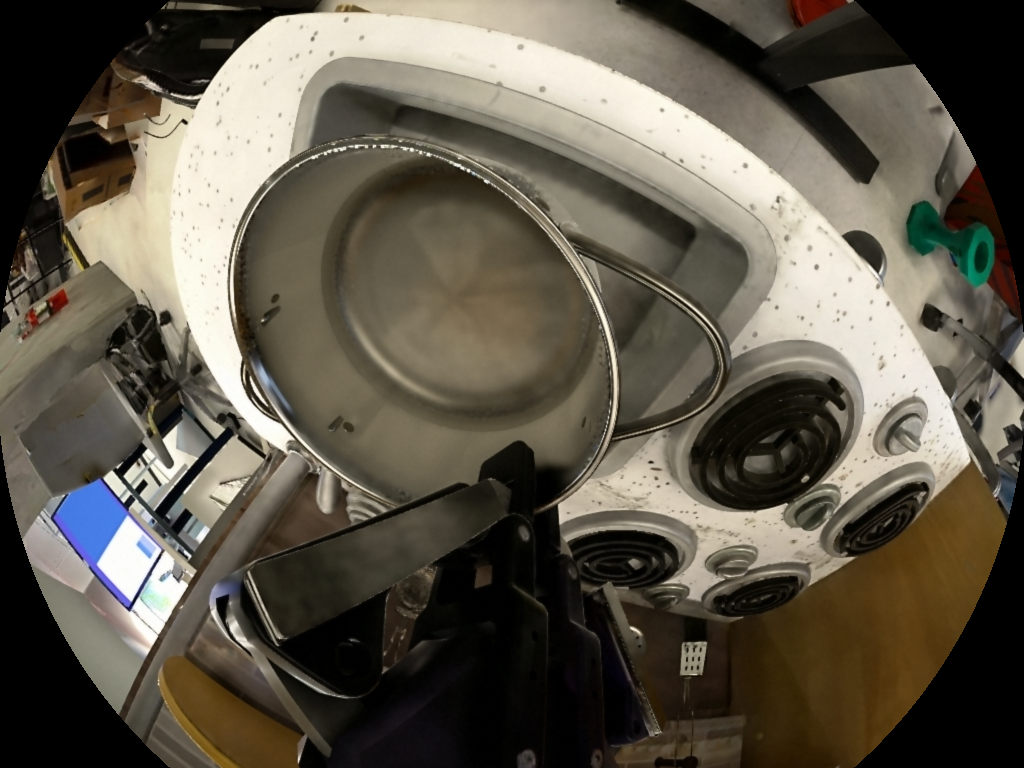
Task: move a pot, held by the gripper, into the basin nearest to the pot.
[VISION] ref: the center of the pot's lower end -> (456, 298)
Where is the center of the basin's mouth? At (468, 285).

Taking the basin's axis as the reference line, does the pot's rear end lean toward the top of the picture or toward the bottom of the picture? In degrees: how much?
0°
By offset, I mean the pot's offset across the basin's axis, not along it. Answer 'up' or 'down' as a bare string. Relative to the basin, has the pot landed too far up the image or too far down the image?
up
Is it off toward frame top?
Yes
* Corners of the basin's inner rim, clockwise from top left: (322, 80), (760, 259), (592, 470), (291, 325)
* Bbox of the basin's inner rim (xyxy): [291, 80, 760, 470]
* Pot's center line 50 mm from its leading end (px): (396, 363)
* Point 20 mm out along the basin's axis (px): (453, 300)
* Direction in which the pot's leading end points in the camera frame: [0.24, -0.58, 0.78]
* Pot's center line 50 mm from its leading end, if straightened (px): (397, 363)
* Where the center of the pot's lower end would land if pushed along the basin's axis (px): (477, 277)
